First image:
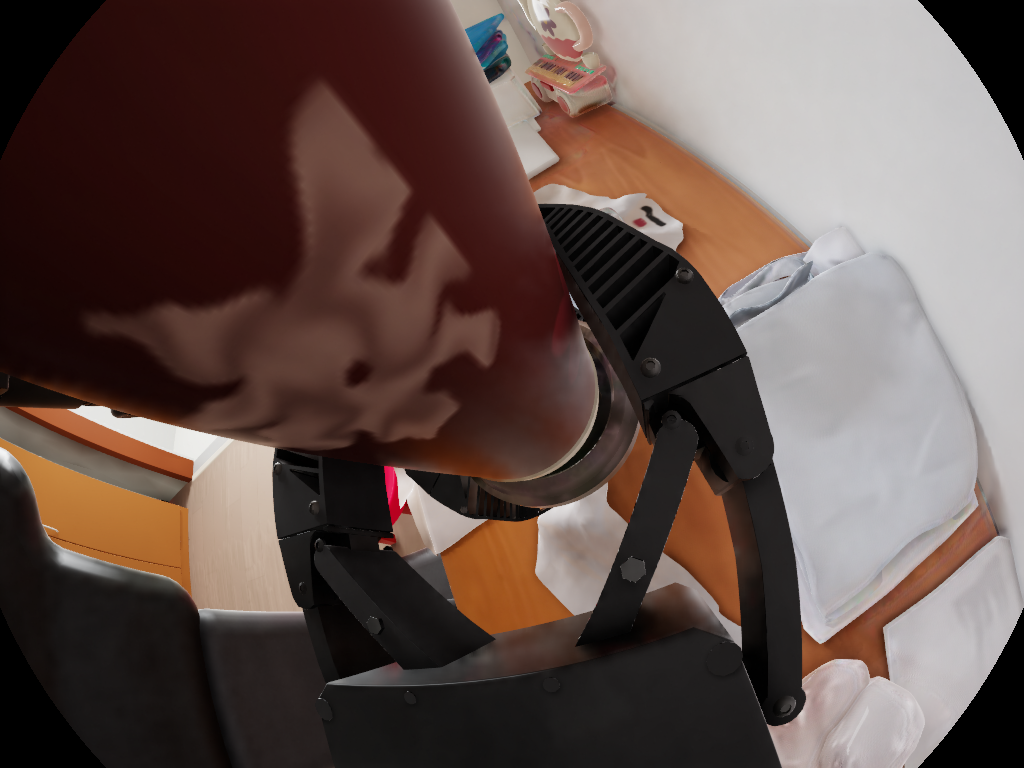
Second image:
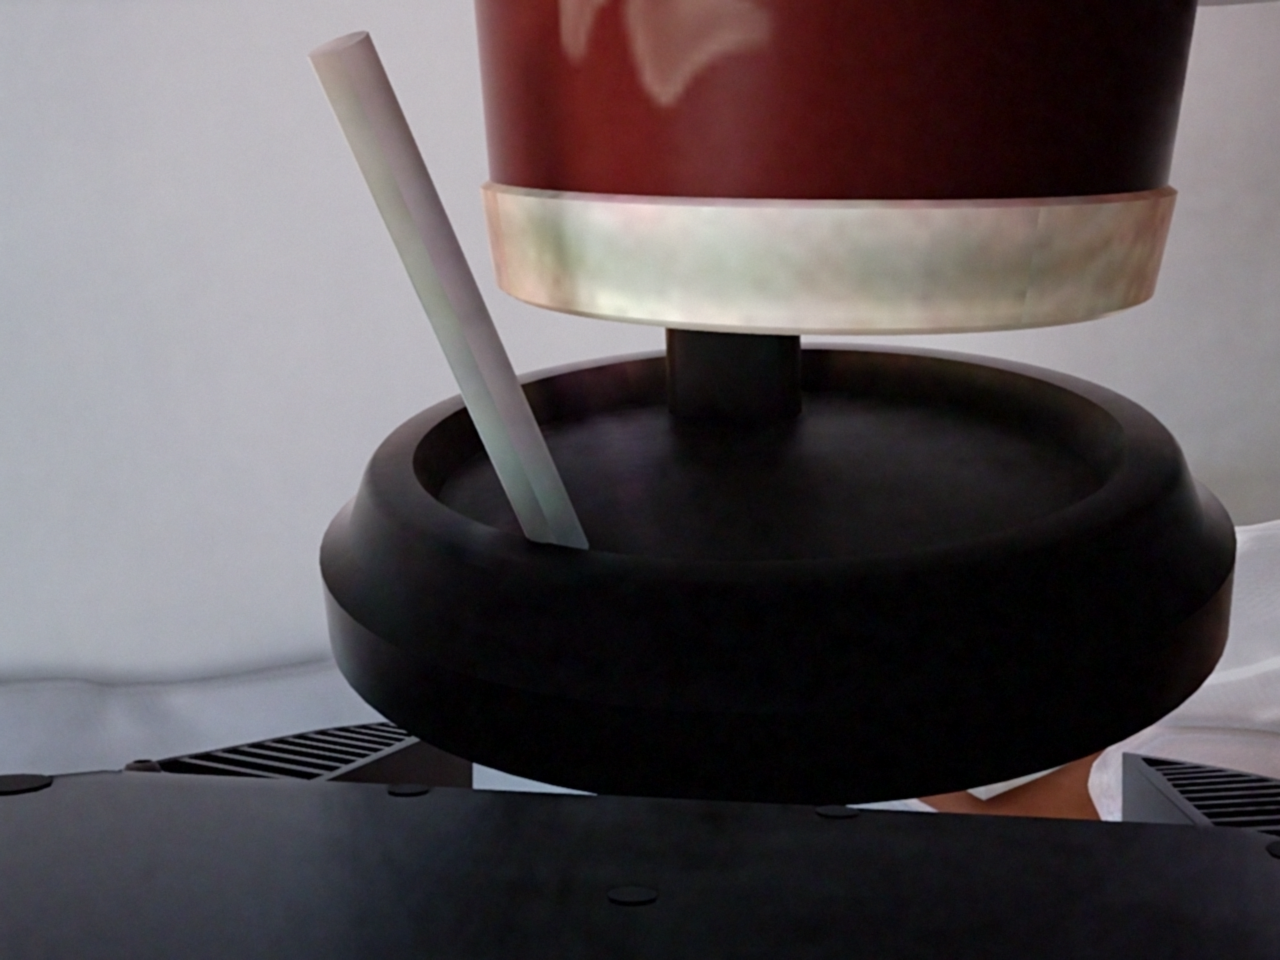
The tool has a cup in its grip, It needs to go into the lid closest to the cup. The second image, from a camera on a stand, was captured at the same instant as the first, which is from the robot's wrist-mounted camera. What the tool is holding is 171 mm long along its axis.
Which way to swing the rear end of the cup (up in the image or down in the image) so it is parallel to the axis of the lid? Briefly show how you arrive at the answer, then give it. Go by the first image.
Leading end at [518, 400]
50 mm back along its center line: [457, 350]
If it were straight, that would be at [450, 341]
The difference has a component of 11.2 px down in the image
At about 3.01 px/mm, that's 11.2 / 3.01 = 3.7 mm
Its rear end leans asin(3.7 / 50) = 4° that way, so its leading end points up in the image
Final answer: up

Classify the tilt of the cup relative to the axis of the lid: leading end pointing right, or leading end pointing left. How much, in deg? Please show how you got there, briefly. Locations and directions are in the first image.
Leading end at [518, 400]
50 mm back along its center line: [457, 350]
If it were straight, that would be at [450, 341]
The difference has a component of 8.3 px right
At about 3.02 px/mm, that's 8.3 / 3.02 = 2.7 mm
Its rear end leans asin(2.7 / 50) = 3° that way, so its leading end points left
Final answer: 3° left

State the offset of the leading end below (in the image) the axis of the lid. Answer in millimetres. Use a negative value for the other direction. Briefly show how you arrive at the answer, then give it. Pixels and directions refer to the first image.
Leading end at [518, 400], lid at [533, 399]
Gap along the axis ≈ 14.9 mm
Pushed straight in, it lands at [532, 412]
Its miss has a component of 12.8 px down in the image
Scale that way ≈ 2.16 px/mm
Offset = 12.8 / 2.16 = 5.9 mm
Final answer: 5.9
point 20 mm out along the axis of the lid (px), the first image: [514, 381]
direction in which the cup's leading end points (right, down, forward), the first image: [0.36, 0.32, 0.88]
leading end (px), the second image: [815, 286]
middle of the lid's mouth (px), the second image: [761, 434]
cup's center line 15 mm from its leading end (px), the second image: [820, 132]
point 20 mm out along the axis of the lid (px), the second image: [756, 240]
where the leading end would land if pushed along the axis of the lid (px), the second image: [816, 427]

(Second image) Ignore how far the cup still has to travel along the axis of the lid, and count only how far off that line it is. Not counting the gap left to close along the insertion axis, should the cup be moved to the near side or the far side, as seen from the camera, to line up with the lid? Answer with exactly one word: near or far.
near

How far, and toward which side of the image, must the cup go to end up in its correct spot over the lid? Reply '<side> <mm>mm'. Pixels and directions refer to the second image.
left 5.6mm

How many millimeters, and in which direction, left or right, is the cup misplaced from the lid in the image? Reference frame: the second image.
5.6 mm, right

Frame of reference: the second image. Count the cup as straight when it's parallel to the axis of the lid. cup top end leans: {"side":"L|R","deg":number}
{"side":"R","deg":3}

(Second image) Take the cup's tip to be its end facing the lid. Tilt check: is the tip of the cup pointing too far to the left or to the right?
left
